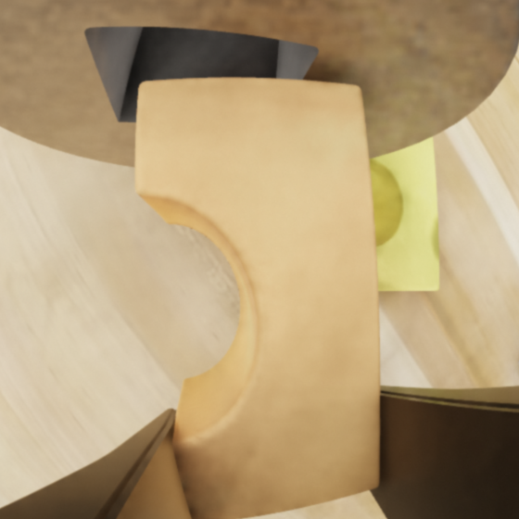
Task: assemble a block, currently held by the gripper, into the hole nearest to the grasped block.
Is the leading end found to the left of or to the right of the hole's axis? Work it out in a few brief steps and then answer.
Leading end at (244, 114), hole at (196, 87)
Gap along the axis ≈ 3.3 mm
Pushed straight in, it lands at (245, 100)
Its miss has a component of 50.4 px to the right
Scale that way ≈ 4.82 px/mm
Offset = 50.4 / 4.82 = 10.5 mm
Final answer: right
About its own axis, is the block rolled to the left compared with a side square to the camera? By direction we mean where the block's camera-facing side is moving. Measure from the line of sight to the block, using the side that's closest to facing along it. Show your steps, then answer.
Across its leading end, its midline runs from (152, 117) to (331, 116)
Square to the camera, that would run from (154, 120) to (334, 113)
So it's rolled about 6° to the right
Final answer: no
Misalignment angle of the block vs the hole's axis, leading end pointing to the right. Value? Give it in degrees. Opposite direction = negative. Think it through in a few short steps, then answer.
Leading end at (244, 114)
50 mm back along its center line: (259, 355)
If it were straight, that would be at (236, 362)
The difference has a component of 24.5 px to the right
At about 4.98 px/mm, that's 24.5 / 4.98 = 4.9 mm
Its rear end leans asin(4.9 / 50) = 6° that way, so its leading end points to the left
Final answer: -6
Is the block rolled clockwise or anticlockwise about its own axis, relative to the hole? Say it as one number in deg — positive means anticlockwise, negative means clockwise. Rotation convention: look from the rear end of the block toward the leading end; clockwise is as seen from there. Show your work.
Across its leading end, its midline runs from (152, 117) to (331, 116)
Matched to the hole, that would run from (152, 116) to (330, 117)
So it's rolled about 2° anticlockwise
Final answer: 2
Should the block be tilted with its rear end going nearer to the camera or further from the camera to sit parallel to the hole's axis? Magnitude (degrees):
nearer, 5 deg
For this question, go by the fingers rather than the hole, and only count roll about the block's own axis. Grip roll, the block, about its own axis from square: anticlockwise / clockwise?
anticlockwise
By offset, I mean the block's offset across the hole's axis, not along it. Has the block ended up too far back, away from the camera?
Yes
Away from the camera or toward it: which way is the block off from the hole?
away
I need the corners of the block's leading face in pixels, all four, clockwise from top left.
(137, 78), (363, 82), (309, 140), (162, 143)
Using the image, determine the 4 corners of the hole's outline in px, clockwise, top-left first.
(82, 27), (321, 47), (272, 132), (118, 122)
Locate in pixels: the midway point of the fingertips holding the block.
(255, 412)
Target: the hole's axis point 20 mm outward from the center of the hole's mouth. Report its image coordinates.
(184, 181)
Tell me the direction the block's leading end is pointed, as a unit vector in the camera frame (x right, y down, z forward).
[-0.06, -1.00, -0.03]
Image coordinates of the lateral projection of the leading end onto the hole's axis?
(194, 101)
